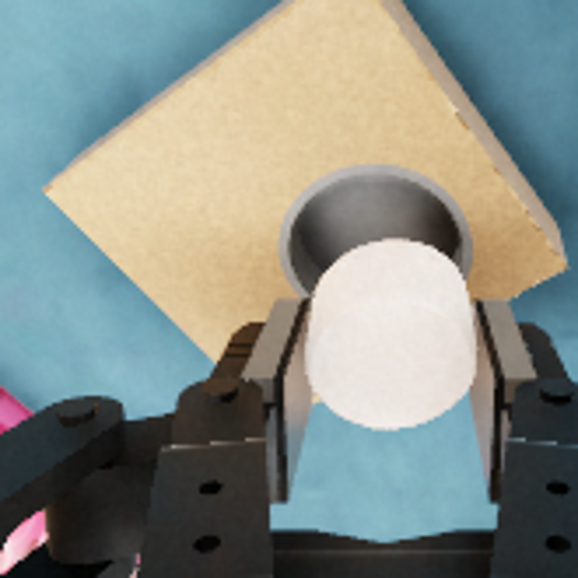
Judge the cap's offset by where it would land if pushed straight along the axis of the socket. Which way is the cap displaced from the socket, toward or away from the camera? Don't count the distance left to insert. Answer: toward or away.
away
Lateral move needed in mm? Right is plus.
-4.8 mm
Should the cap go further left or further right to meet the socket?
left
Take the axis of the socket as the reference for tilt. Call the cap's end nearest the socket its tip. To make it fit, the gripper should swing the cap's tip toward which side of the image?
Right
